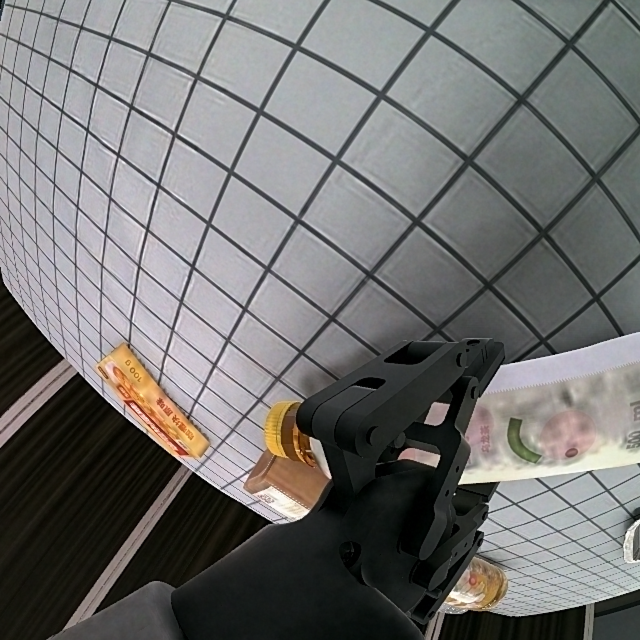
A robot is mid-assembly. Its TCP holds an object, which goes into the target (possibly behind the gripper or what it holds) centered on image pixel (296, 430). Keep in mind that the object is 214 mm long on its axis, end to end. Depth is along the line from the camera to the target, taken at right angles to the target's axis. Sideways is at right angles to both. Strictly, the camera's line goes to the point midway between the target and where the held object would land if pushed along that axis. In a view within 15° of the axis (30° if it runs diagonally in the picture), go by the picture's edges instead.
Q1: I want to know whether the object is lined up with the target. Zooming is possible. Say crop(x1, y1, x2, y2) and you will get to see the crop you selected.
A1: crop(220, 390, 330, 500)
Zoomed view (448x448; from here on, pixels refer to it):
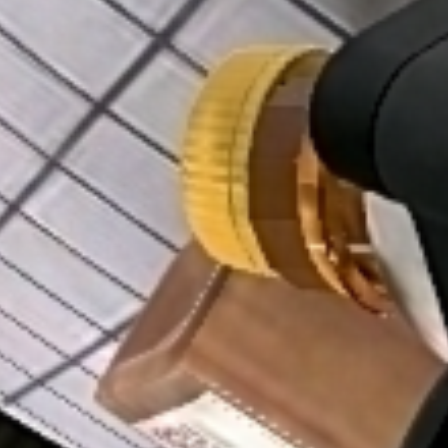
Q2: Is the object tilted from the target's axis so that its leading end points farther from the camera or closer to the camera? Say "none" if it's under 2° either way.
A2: Farther
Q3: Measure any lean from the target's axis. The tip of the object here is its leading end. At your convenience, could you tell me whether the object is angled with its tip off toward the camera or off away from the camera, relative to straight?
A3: Away
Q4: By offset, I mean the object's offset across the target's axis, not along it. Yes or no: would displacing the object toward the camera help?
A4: No
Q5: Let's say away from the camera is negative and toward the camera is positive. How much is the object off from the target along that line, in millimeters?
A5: +10.9 mm
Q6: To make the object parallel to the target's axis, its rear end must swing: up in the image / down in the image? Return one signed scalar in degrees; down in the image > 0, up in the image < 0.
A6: 5.3
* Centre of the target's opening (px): [312, 163]
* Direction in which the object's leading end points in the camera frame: [-0.86, 0.17, 0.48]
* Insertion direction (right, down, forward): [-0.89, 0.06, 0.46]
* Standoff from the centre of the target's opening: 6.7 mm
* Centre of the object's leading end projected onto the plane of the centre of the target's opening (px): [275, 177]
